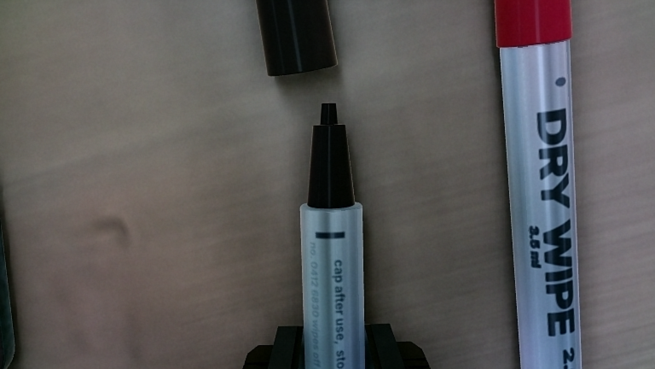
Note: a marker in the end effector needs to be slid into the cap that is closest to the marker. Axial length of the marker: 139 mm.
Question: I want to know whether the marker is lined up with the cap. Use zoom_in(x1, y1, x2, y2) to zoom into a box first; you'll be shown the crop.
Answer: zoom_in(200, 0, 450, 250)
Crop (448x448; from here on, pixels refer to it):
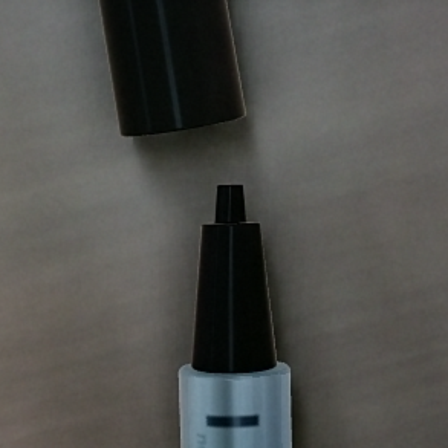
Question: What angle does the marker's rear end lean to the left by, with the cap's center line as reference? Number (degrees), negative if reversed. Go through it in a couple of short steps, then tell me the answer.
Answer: Leading end at (229,184)
30 mm back along its center line: (235,403)
If it were straight, that would be at (263,394)
The difference has a component of 29.2 px to the left
At about 7.14 px/mm, that's 29.2 / 7.14 = 4.1 mm
Its rear end leans asin(4.1 / 30) = 8° that way, so its leading end points to the right
So: 8
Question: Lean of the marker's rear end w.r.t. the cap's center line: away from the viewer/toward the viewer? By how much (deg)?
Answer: Toward, 7°
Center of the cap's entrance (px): (183,126)
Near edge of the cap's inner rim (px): (183,129)
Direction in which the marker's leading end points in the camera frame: [-0.02, -0.99, -0.13]
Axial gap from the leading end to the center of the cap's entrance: 8.8 mm
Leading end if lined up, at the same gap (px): (194,192)
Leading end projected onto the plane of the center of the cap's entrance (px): (219,119)
